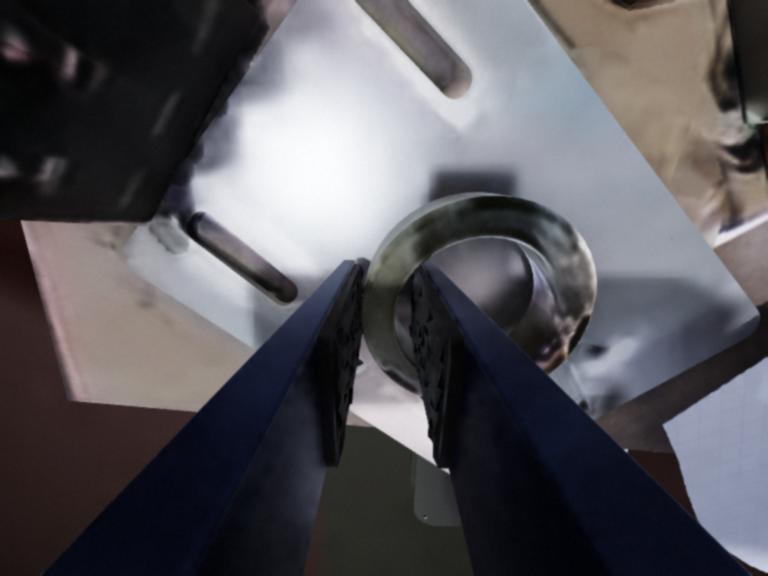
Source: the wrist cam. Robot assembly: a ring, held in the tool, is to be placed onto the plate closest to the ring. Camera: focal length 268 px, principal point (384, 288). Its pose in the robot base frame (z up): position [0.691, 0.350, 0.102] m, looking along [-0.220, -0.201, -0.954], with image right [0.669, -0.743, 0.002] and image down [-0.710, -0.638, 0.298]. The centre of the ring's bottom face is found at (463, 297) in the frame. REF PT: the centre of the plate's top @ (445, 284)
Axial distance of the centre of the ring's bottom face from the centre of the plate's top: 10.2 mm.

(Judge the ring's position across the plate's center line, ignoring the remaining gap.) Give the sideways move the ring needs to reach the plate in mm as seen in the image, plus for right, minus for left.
-4 mm
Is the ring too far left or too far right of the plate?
right
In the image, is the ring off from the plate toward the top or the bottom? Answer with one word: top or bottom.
bottom
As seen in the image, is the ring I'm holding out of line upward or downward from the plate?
downward
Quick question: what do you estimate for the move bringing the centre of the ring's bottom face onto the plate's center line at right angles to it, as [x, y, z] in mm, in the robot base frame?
[-1.3, 3.8, 0.0]
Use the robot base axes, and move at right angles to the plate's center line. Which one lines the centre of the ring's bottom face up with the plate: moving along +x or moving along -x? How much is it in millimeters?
-x, 1 mm
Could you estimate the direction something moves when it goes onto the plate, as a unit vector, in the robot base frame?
[0.00, 0.00, -1.00]
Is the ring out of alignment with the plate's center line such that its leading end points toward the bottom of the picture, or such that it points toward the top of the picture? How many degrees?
up, 6°
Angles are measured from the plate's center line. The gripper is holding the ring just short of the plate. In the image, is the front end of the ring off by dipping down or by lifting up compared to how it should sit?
up
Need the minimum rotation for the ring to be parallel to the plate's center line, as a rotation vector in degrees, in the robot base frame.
[-4, 4, 0]
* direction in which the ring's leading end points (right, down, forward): [0.00, -0.39, 0.92]
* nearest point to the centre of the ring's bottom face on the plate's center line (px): (452, 292)
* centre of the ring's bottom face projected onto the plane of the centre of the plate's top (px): (455, 288)
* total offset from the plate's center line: 4 mm
